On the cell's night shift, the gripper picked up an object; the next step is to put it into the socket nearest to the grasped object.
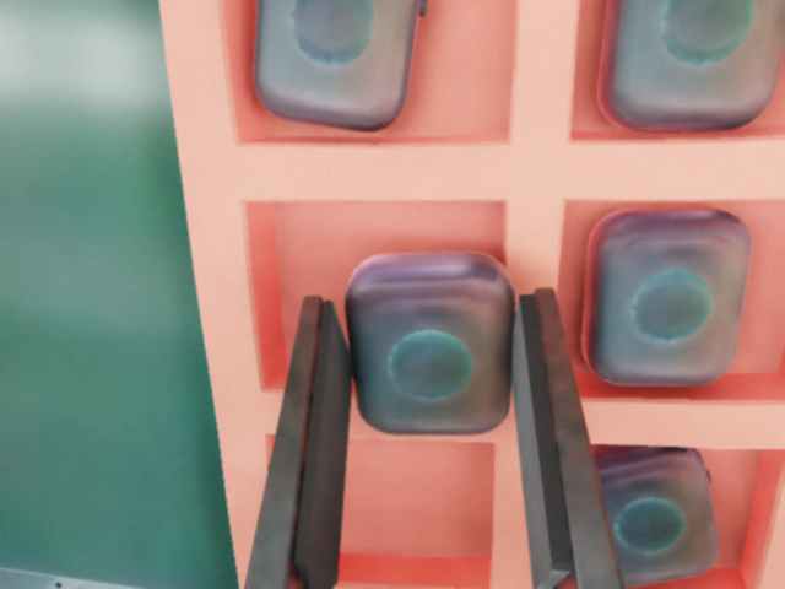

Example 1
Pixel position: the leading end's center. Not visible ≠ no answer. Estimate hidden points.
(431, 337)

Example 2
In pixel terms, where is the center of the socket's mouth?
(376, 303)

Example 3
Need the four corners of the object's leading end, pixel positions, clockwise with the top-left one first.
(345, 252), (512, 247), (505, 410), (364, 410)

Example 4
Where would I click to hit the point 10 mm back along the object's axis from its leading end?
(430, 360)

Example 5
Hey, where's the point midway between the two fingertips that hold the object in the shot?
(429, 329)

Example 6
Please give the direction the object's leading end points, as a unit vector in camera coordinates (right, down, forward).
[0.08, -0.48, 0.87]

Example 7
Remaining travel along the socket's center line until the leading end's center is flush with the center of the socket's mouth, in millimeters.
10.1 mm

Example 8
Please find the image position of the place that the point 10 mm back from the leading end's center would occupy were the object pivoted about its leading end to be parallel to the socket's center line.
(430, 352)

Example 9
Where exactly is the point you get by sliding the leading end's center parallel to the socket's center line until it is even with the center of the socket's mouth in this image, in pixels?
(431, 323)

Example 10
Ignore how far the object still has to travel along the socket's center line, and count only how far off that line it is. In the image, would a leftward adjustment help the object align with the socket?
Yes

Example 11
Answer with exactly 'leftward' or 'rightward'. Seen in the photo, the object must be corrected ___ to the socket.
leftward

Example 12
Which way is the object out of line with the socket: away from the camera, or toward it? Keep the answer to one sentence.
It is out of line away from the camera.

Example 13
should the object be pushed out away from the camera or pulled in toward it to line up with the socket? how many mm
pulled in toward the camera, 2.5 mm

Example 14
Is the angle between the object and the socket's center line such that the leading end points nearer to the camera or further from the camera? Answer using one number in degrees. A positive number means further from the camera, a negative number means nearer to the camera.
-11

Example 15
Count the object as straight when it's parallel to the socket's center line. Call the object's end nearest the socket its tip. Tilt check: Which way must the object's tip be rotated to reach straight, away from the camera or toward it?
The tip must be rotated 11° away from the camera.

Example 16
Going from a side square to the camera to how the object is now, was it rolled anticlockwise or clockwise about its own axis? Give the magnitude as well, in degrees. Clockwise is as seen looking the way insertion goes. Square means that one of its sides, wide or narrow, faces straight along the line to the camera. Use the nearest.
3° anticlockwise

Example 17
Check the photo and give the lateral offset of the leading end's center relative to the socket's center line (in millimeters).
16.0
